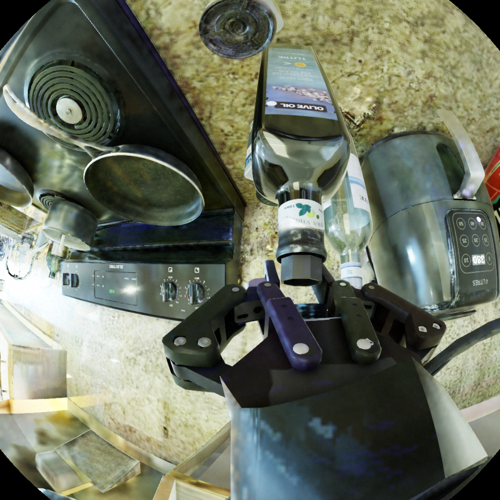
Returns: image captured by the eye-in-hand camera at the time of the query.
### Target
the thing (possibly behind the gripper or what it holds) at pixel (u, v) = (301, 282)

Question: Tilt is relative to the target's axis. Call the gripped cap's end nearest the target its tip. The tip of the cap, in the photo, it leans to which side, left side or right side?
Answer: left

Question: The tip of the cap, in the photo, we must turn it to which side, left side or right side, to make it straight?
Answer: right

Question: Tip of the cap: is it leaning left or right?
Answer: Left.
